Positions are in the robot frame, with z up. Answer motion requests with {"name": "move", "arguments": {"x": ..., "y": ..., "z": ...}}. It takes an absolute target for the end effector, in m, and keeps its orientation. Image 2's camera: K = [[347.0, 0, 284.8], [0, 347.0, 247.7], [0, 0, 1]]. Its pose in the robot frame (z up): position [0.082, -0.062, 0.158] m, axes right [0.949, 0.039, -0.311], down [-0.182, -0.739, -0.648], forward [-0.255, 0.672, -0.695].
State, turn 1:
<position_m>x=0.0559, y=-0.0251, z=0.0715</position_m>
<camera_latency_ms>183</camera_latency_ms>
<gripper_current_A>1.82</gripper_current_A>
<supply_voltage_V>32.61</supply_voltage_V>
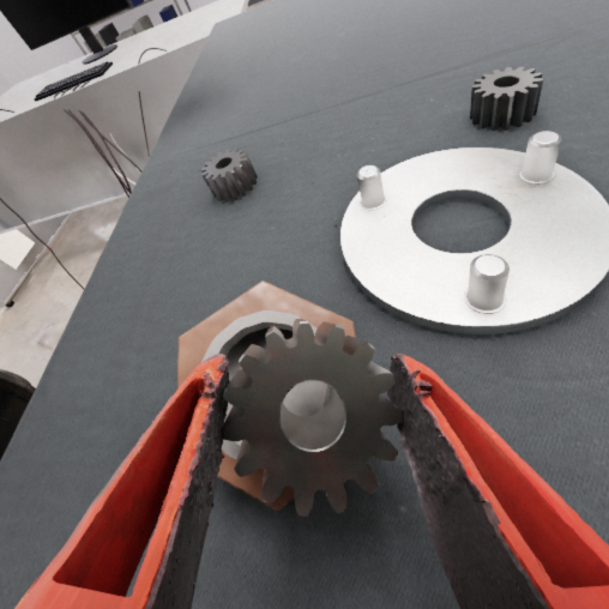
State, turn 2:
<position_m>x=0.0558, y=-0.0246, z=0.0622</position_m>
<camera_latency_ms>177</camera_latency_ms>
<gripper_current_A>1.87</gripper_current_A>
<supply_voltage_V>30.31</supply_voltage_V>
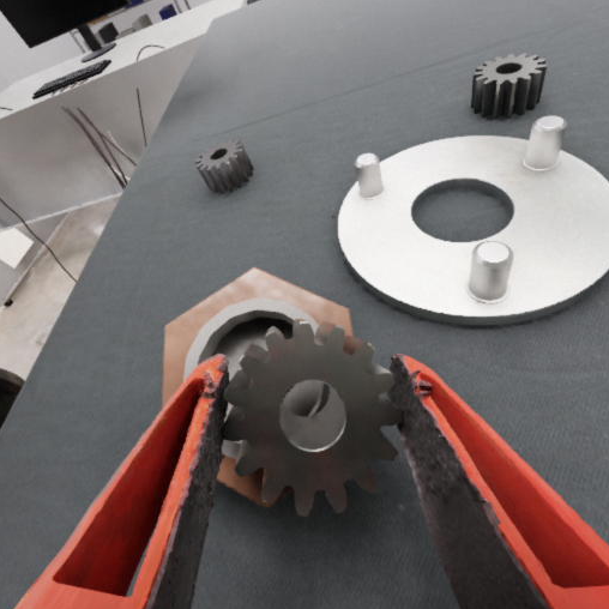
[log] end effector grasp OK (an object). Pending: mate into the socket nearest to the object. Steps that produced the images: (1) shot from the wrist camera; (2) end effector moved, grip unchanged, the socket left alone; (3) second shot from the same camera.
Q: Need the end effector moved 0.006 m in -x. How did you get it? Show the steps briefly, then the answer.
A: Now at x=0.0558, y=-0.0246, z=0.0622
Move by x=-0.0060, y=0.0000, z=0.0000
x: 0.0558 - 0.0060 = 0.0498
y: -0.0246 + 0.0000 = -0.0246
z: 0.0622 + 0.0000 = 0.0622
=> {"name": "move", "arguments": {"x": 0.0498, "y": -0.0246, "z": 0.0622}}

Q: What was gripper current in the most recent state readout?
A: 1.87 A

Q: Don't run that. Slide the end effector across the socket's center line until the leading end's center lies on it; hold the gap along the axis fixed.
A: {"name": "move", "arguments": {"x": 0.0422, "y": -0.0208, "z": 0.0680}}

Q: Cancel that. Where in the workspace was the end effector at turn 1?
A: x=0.0559, y=-0.0251, z=0.0715
